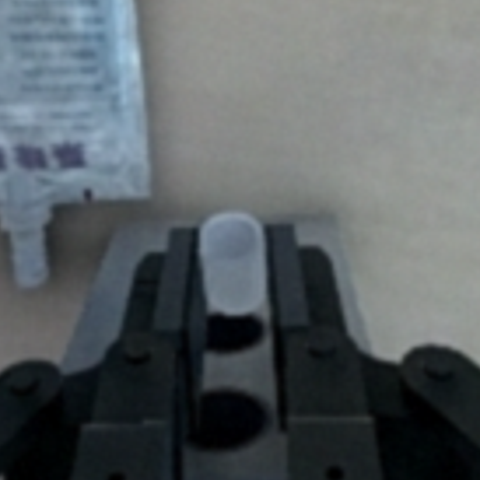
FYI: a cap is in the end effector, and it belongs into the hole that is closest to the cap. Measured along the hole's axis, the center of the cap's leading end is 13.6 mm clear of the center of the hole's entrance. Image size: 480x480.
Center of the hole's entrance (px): x=226, y=331
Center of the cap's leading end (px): x=235, y=292
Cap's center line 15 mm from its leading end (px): x=231, y=244
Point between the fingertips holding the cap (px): x=234, y=282
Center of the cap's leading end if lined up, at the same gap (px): x=222, y=275
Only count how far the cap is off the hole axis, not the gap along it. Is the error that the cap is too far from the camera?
No
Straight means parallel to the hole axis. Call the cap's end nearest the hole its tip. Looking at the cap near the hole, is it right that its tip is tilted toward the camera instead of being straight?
No
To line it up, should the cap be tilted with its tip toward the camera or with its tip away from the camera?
Tilt it 24° with its tip toward the camera.
